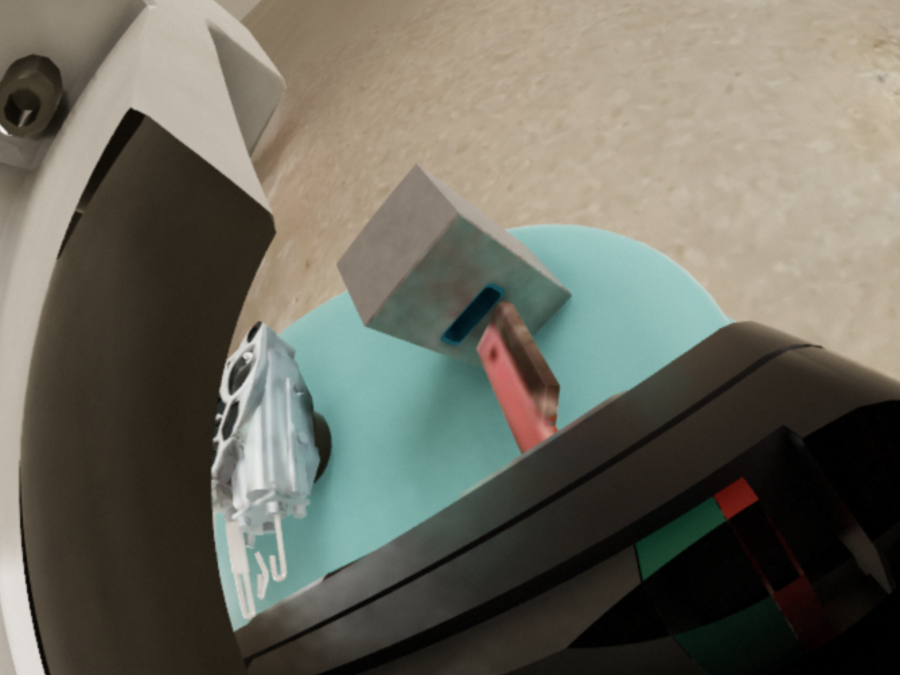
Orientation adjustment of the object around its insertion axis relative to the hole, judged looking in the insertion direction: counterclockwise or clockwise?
clockwise

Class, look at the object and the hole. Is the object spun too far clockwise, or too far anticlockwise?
anticlockwise

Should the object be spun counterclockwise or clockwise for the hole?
Clockwise

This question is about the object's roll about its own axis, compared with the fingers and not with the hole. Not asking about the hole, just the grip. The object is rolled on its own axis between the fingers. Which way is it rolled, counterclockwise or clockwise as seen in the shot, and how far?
Counterclockwise, 30°

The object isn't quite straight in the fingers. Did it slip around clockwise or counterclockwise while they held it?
It slipped around counterclockwise, 30 degrees.

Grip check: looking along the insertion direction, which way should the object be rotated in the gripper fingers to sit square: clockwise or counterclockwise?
Clockwise

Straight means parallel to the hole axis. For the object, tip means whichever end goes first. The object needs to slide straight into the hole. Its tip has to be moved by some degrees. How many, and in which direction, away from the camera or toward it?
3 degrees, toward the camera.

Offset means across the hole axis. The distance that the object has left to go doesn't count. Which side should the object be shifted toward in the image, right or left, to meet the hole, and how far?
Left, 3 mm

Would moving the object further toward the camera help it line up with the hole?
Yes

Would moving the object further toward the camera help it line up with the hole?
Yes

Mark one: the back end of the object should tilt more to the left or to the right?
right
